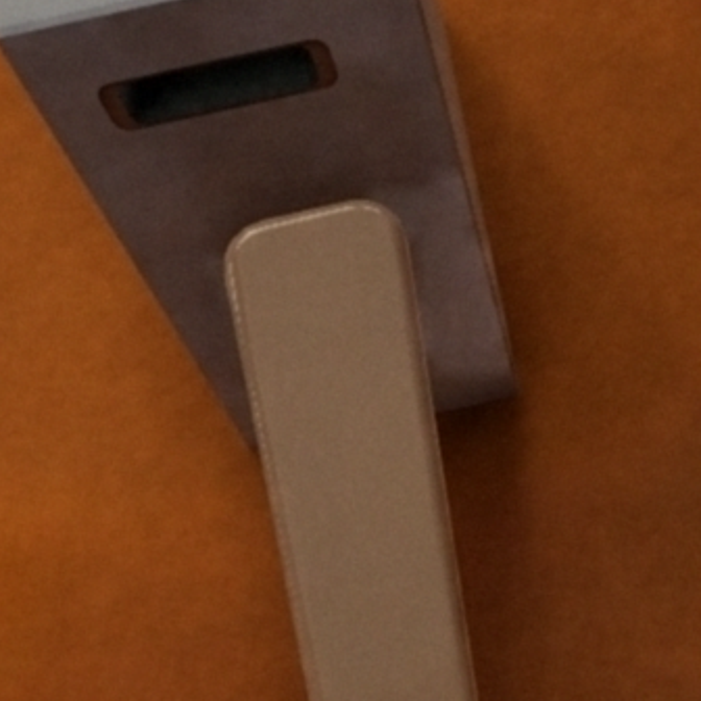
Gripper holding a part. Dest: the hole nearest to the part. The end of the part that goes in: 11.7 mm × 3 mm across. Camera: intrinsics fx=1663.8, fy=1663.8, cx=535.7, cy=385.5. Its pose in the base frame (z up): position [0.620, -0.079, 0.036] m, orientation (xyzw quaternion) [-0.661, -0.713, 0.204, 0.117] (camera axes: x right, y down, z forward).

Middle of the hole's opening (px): (219, 85)
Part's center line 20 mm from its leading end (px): (359, 502)
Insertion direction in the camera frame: [-0.18, -0.87, 0.46]
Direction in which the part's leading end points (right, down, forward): [-0.21, -0.89, 0.40]
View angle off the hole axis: 51°
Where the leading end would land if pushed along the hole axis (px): (288, 80)
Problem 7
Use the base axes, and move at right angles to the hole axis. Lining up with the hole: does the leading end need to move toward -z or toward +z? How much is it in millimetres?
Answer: 0.9 mm +z
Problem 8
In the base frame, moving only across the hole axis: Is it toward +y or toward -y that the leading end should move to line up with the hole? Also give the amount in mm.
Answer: 4.4 mm -y
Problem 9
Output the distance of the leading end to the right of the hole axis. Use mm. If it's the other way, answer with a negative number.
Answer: 4.7
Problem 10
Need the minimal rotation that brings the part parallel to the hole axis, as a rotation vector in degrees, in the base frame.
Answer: [1, -3, -1]
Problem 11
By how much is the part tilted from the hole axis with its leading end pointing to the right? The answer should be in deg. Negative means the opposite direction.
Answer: -1
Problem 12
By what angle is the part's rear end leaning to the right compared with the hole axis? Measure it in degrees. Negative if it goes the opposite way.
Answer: 1
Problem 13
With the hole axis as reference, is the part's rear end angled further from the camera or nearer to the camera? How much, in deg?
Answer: 3° further
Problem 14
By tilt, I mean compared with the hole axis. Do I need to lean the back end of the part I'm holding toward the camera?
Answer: Yes.
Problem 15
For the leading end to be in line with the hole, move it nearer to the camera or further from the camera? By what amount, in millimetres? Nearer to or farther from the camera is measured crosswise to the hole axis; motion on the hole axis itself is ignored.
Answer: 0.2 mm nearer
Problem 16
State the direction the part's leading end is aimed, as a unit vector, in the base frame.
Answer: [-0.95, -0.30, 0.06]
